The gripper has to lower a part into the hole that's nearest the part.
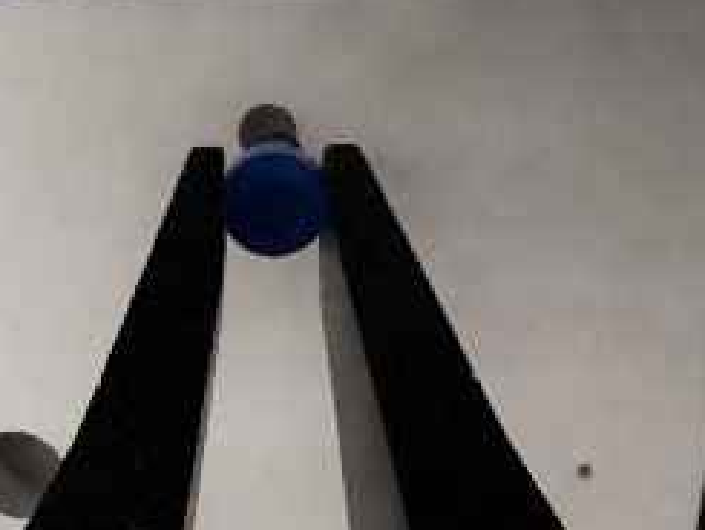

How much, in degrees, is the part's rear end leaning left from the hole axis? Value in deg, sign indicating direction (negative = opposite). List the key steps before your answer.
Leading end at (277, 161)
20 mm back along its center line: (274, 191)
If it were straight, that would be at (274, 190)
The difference has a component of 0.5 px right
At about 8.03 px/mm, that's 0.5 / 8.03 = 0.1 mm
Its rear end leans asin(0.1 / 20) = 0° that way
Answer: 0
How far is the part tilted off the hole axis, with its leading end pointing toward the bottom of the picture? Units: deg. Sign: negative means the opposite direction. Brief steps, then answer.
Leading end at (277, 161)
20 mm back along its center line: (274, 191)
If it were straight, that would be at (274, 190)
The difference has a component of 0.8 px toward the bottom of the picture
At about 7.88 px/mm, that's 0.8 / 7.88 = 0.1 mm
Its rear end leans asin(0.1 / 20) = 0° that way
Answer: 0
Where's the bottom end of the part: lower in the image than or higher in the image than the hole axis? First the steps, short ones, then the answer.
Leading end at (277, 161), hole at (268, 133)
Gap along the axis ≈ 13.2 mm
Pushed straight in, it lands at (279, 145)
Its miss has a component of 12.1 px toward the bottom of the picture
Scale that way ≈ 6.46 px/mm
Offset = 12.1 / 6.46 = 1.9 mm
Answer: lower
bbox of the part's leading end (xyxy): [248, 132, 306, 190]
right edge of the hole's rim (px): (297, 133)
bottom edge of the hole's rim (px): (267, 162)
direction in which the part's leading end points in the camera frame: [0.16, -0.16, 0.97]
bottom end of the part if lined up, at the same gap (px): (265, 148)
